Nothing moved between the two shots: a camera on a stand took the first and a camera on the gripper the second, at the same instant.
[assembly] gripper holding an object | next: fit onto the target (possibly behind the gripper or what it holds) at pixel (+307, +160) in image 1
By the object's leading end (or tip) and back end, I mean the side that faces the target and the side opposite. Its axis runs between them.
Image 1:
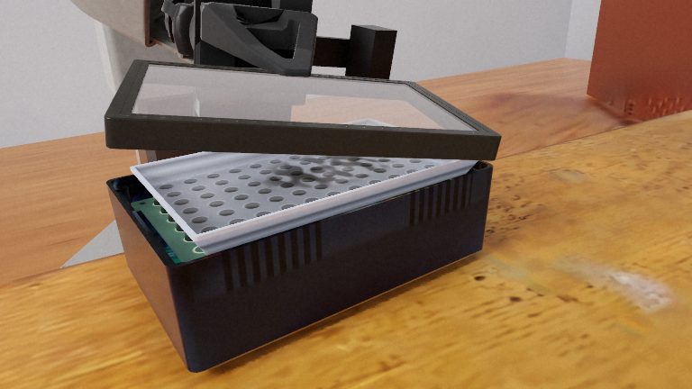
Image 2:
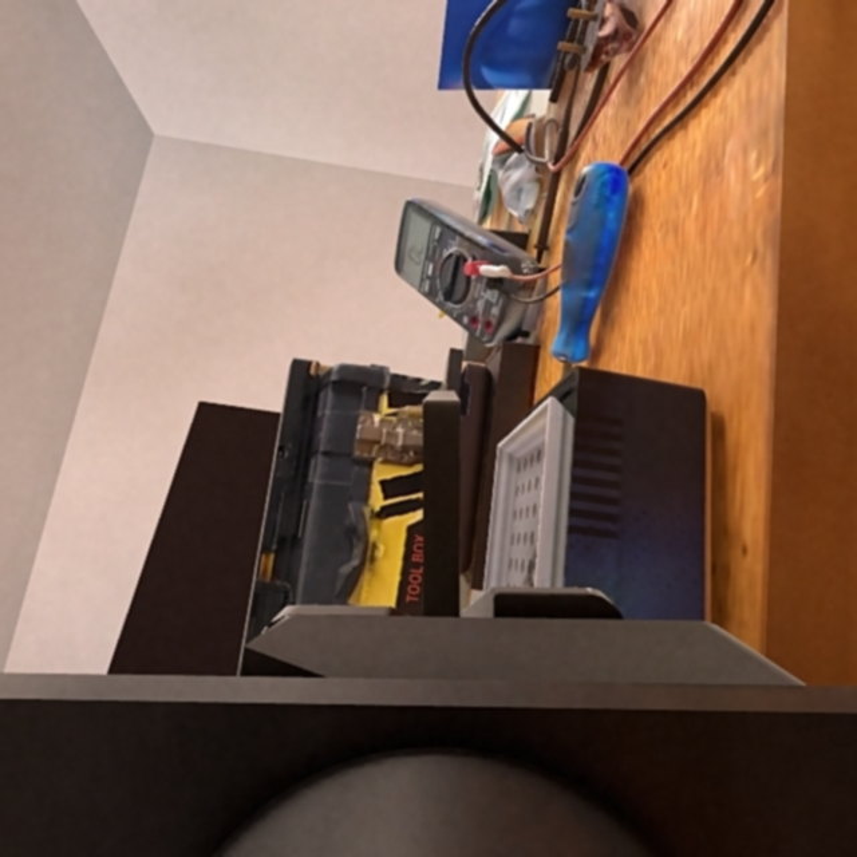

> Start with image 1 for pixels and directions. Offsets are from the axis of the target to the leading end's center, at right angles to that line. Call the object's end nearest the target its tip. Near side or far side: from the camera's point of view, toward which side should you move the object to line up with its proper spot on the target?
Near side

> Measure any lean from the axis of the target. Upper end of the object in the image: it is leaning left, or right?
right

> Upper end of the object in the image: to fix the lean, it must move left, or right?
left

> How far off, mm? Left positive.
1.9 mm

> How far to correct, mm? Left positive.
-1.9 mm

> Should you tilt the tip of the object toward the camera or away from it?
toward

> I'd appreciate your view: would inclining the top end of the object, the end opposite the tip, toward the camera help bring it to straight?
No
